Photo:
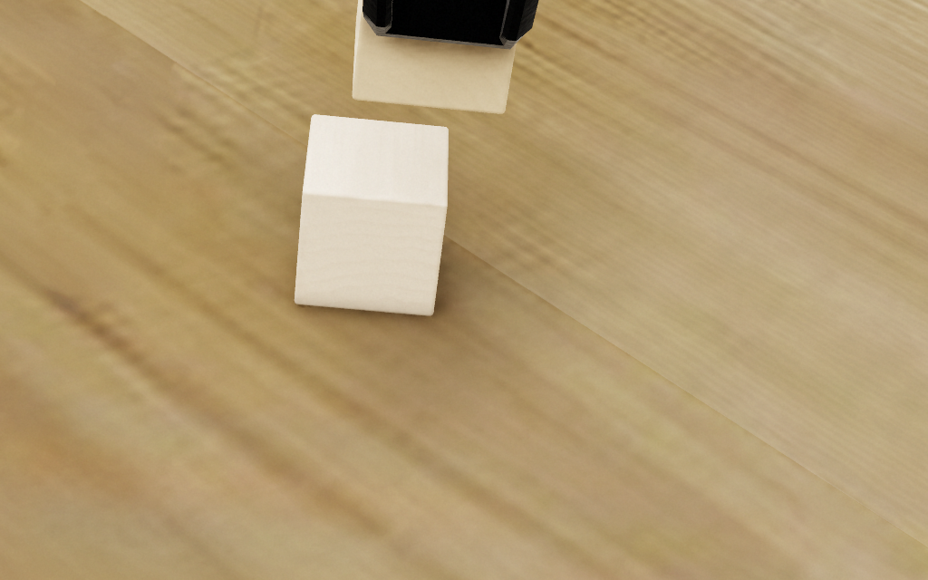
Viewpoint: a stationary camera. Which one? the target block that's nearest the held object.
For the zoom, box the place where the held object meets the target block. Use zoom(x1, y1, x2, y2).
zoom(250, 0, 600, 350)
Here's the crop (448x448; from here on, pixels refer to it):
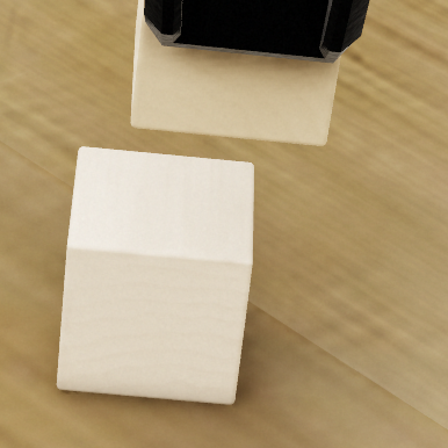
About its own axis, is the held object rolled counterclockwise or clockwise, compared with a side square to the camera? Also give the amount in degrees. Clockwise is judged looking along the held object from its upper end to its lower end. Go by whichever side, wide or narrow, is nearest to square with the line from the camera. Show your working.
Across its lower end, its midline runs from (132, 77) to (323, 96)
Square to the camera, that would run from (133, 73) to (323, 99)
So it's rolled about 4° counterclockwise
Answer: counterclockwise, 4 degrees
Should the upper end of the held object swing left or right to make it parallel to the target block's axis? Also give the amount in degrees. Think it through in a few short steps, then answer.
Lower end at (228, 86)
10 mm back along its center line: (236, 27)
If it were straight, that would be at (235, 26)
The difference has a component of 1.1 px right
At about 6.96 px/mm, that's 1.1 / 6.96 = 0.2 mm
Its upper end leans asin(0.2 / 10) = 1° that way, so its lower end points left
Answer: left, 1 degree
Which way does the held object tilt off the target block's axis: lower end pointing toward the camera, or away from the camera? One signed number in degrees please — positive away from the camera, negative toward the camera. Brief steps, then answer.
Lower end at (228, 86)
10 mm back along its center line: (236, 27)
If it were straight, that would be at (235, 26)
The difference has a component of 0.5 px toward the camera
At about 3.46 px/mm, that's 0.5 / 3.46 = 0.1 mm
Its upper end leans asin(0.1 / 10) = 1° that way, so its lower end points away from the camera
Answer: 1
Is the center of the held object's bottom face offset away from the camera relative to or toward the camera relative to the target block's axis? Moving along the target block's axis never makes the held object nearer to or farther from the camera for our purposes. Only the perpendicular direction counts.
toward
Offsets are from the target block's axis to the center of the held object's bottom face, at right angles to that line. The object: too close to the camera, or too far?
Too close
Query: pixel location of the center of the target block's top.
(163, 201)
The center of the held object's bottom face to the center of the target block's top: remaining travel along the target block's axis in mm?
26.0 mm
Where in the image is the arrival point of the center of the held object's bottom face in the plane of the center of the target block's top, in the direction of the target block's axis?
(211, 233)
